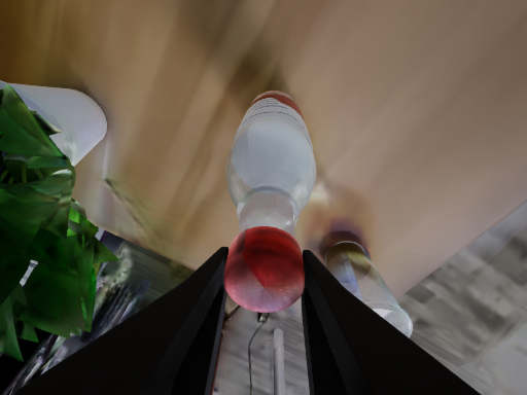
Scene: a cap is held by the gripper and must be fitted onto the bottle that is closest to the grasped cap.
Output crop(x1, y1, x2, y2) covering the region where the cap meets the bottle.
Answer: crop(200, 200, 320, 320)
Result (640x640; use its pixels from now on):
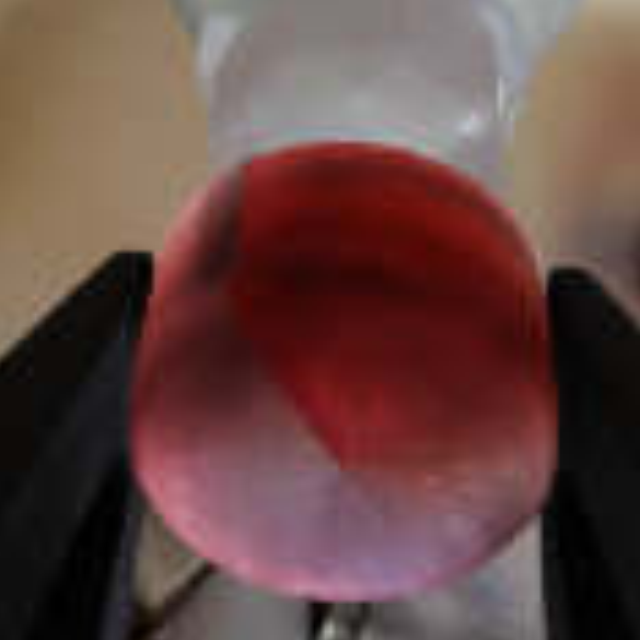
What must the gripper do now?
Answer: Shift the cap 4.7 mm toward the viewer. Then push it straight on.
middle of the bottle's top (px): (356, 170)
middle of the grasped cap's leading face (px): (349, 302)
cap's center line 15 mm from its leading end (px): (344, 444)
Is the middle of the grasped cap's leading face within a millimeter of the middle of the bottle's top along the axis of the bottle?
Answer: no
